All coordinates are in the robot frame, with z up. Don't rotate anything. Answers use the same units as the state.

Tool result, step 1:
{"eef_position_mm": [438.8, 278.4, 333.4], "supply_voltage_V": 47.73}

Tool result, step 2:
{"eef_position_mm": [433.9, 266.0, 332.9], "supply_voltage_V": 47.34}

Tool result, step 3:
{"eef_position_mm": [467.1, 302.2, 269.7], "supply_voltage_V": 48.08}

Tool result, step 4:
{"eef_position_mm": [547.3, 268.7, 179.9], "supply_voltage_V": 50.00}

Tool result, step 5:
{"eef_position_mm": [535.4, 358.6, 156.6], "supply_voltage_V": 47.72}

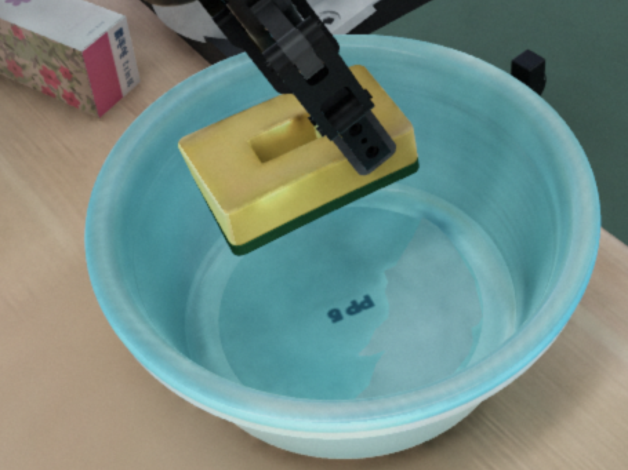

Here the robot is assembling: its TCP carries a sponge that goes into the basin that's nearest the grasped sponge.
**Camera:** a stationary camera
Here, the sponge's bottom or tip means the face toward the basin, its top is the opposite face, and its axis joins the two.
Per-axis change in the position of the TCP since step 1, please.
[96.6, 80.2, -176.8]
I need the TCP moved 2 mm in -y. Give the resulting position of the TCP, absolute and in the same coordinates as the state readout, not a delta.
[535.4, 356.6, 156.6]
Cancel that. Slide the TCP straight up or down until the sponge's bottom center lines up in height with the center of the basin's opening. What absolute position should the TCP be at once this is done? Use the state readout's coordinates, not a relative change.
[535.4, 358.6, 146.5]
